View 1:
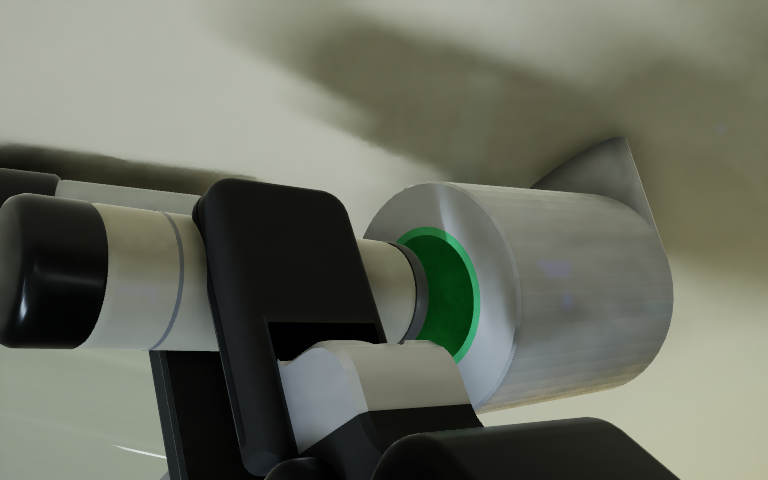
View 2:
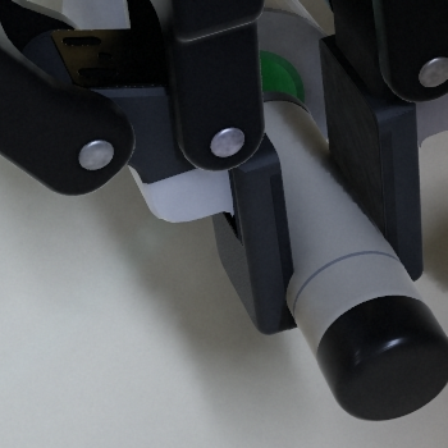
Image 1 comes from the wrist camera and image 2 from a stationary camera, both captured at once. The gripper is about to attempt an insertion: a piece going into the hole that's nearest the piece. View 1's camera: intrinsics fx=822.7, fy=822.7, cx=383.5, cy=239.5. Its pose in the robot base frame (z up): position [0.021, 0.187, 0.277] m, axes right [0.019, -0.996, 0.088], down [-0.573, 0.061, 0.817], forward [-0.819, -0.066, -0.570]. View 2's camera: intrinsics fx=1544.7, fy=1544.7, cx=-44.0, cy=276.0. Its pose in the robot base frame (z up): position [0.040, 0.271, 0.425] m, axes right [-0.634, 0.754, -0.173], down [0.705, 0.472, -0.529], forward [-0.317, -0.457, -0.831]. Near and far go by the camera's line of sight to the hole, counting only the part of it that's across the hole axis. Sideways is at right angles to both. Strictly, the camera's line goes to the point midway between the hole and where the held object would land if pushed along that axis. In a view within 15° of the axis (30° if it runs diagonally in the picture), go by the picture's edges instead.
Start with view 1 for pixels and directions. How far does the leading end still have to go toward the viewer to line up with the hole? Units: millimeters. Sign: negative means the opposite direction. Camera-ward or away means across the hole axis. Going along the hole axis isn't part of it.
1.8

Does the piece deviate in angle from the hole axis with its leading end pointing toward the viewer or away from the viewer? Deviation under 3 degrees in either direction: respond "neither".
neither
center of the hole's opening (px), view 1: (425, 300)
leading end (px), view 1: (391, 298)
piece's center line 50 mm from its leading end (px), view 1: (87, 275)
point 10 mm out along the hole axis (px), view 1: (379, 302)
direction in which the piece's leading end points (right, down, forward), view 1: [0.76, 0.10, 0.65]
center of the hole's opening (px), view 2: (237, 112)
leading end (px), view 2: (258, 133)
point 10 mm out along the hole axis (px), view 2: (258, 142)
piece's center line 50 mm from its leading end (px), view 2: (371, 334)
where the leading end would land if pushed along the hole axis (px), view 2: (246, 115)
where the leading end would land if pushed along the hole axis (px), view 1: (417, 297)
